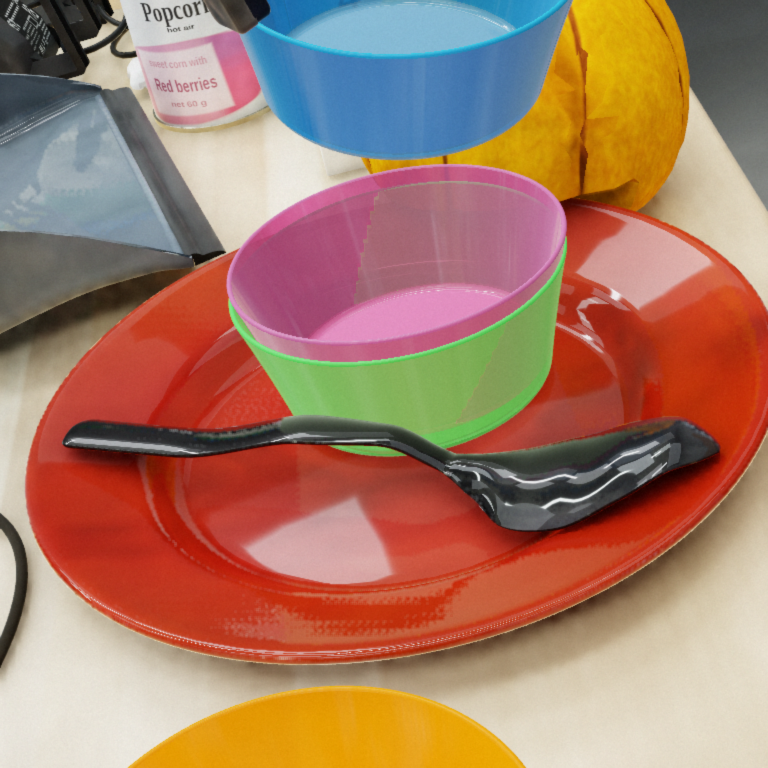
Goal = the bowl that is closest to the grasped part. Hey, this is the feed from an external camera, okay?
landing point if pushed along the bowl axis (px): (428, 199)
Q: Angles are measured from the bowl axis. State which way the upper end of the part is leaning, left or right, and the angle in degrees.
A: Right, 9 degrees
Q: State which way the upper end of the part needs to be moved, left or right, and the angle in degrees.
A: Left, 9 degrees
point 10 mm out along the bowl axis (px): (389, 222)
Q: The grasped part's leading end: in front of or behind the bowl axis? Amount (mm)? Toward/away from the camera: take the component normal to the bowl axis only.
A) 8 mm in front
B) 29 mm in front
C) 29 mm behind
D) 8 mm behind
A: C
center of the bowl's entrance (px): (394, 247)
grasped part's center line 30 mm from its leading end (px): (400, 2)
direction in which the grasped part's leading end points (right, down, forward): [0.03, 0.70, 0.71]
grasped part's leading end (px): (402, 79)
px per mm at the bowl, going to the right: 2.9
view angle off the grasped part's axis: 56 degrees
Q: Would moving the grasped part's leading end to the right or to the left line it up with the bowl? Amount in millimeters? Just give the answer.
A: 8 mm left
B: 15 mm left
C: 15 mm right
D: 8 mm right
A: B
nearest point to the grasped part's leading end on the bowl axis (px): (366, 124)
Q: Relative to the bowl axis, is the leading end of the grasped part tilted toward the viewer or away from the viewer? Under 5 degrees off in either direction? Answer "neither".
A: away
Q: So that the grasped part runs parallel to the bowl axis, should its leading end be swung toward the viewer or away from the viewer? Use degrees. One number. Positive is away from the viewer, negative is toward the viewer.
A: -11
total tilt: 14 degrees
